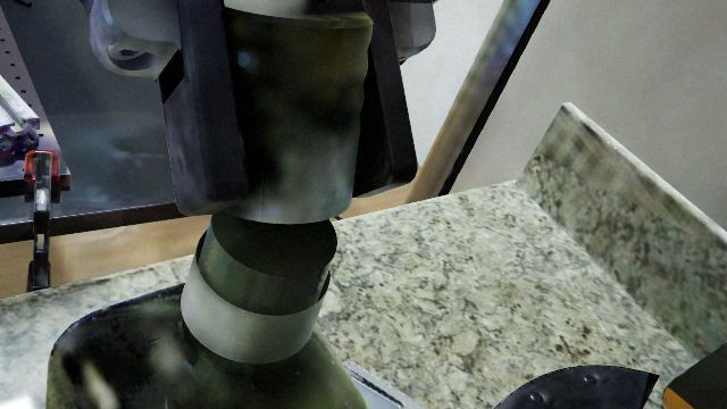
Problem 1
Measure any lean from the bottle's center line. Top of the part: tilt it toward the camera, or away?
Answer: Toward
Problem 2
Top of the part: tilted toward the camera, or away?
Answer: Away
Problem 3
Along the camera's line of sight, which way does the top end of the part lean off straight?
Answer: Away from the camera
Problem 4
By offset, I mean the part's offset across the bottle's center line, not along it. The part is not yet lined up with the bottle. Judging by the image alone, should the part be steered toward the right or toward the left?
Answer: Toward the right
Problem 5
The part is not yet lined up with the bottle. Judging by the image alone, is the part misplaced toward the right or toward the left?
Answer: Toward the left
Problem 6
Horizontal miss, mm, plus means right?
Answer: -2.0 mm
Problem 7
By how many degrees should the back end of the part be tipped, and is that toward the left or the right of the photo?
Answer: 13°, toward the right.
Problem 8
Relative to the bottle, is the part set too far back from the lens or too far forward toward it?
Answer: Too far back from the lens, 1.3 mm.
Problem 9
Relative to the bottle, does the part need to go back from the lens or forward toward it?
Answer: Forward toward the lens, 1.3 mm.
